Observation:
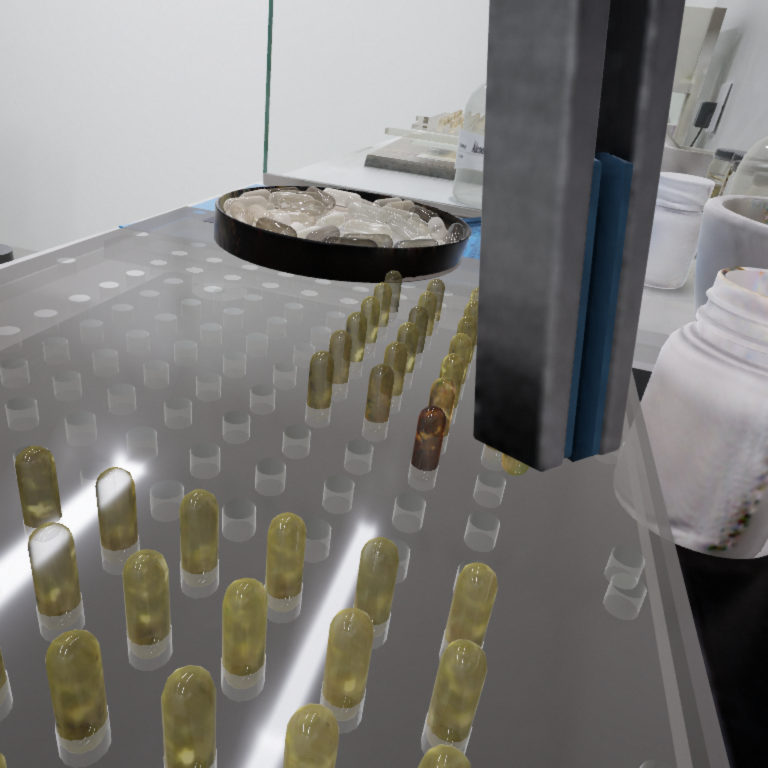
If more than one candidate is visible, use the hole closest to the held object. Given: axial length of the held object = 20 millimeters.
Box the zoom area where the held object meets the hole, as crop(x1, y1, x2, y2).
crop(450, 420, 560, 530)
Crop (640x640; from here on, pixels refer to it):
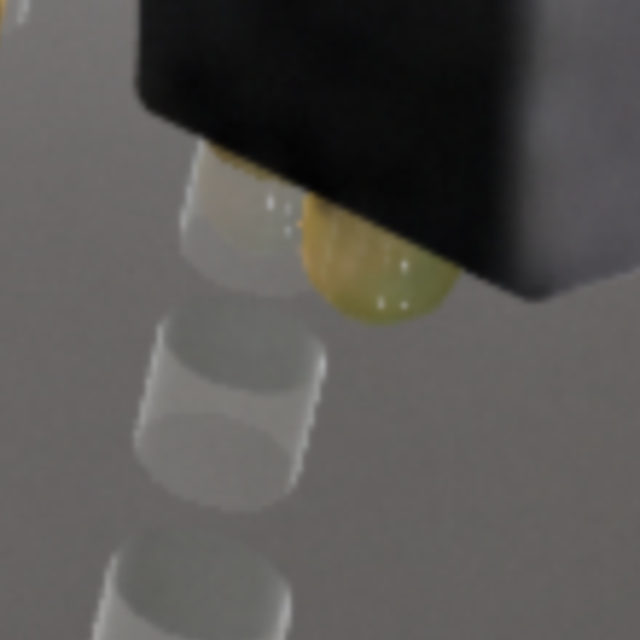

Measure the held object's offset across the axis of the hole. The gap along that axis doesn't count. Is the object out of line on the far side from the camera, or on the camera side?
On the camera side, 3 mm.

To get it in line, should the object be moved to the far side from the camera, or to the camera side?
To the far side from the camera, 3 mm.

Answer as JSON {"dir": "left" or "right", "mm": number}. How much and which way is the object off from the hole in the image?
{"dir": "right", "mm": 4}

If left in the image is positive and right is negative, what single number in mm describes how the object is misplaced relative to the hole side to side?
-4 mm
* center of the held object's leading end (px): (366, 311)
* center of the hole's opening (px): (242, 344)
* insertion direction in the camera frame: [-0.12, 0.89, 0.45]
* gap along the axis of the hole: 5 mm
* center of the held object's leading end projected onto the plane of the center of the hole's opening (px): (339, 415)
